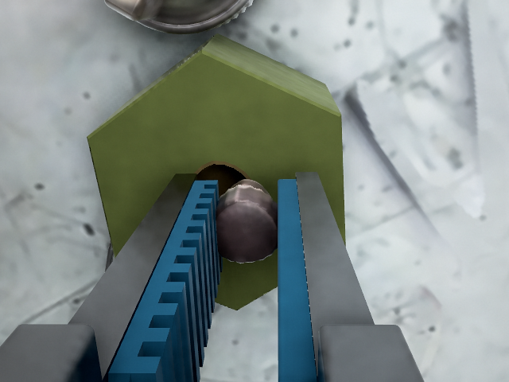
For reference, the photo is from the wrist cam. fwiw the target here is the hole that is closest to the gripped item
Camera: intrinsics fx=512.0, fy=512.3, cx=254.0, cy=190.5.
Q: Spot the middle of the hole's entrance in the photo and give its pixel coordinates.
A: (220,195)
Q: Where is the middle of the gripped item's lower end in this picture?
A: (248,197)
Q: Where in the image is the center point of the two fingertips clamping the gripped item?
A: (247,221)
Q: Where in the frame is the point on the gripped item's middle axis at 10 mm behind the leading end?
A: (245,221)
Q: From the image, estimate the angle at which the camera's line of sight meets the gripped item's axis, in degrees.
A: 23.6
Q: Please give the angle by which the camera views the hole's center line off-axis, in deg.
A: 23.7
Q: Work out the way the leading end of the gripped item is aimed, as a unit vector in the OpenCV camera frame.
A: [0.03, -0.39, 0.92]
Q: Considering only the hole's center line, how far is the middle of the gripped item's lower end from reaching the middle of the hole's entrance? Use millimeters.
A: 7 mm
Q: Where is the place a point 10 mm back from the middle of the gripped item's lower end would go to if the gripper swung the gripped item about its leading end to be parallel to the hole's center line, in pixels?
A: (246,221)
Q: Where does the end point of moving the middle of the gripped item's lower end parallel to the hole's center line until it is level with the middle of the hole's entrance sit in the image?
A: (249,182)
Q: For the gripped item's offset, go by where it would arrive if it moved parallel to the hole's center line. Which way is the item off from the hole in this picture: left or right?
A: right
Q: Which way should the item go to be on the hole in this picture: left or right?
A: left
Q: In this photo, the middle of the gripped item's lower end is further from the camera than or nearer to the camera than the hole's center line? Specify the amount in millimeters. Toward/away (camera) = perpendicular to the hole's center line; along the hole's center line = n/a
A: 4 mm nearer
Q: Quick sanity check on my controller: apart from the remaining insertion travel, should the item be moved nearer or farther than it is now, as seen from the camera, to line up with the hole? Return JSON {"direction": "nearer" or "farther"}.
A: {"direction": "farther"}
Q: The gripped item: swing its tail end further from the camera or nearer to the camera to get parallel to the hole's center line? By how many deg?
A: 0.1 degrees nearer
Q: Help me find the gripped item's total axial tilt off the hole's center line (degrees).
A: 0.4
